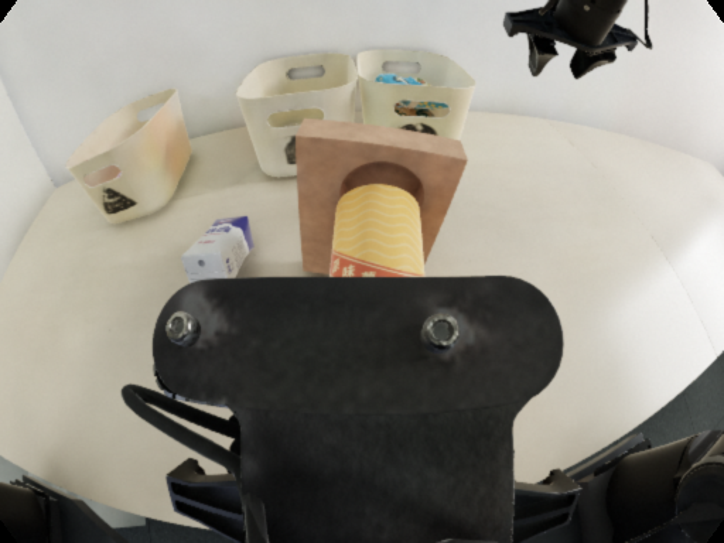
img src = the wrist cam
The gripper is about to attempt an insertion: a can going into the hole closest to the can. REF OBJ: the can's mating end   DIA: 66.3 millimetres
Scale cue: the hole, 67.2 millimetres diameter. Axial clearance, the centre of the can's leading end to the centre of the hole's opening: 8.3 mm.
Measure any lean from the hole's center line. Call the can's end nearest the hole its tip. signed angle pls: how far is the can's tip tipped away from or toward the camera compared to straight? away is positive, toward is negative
-9°

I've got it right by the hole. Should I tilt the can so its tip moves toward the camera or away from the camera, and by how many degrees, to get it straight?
Tip away from the camera, 9°

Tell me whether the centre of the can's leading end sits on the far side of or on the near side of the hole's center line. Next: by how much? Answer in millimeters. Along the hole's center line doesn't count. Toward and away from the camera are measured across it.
far side, 9.9 mm

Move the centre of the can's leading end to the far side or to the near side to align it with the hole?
near side

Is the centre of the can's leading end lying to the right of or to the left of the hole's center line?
left

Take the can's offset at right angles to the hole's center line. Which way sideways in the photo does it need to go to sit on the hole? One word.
right

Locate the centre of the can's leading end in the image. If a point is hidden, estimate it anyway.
(377, 212)

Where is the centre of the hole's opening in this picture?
(381, 196)

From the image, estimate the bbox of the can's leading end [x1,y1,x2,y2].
[336, 184, 419, 235]

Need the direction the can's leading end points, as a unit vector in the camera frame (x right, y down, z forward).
[0.04, -0.89, 0.46]

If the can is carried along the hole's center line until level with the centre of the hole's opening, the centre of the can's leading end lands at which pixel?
(378, 206)

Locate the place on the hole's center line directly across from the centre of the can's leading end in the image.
(381, 203)
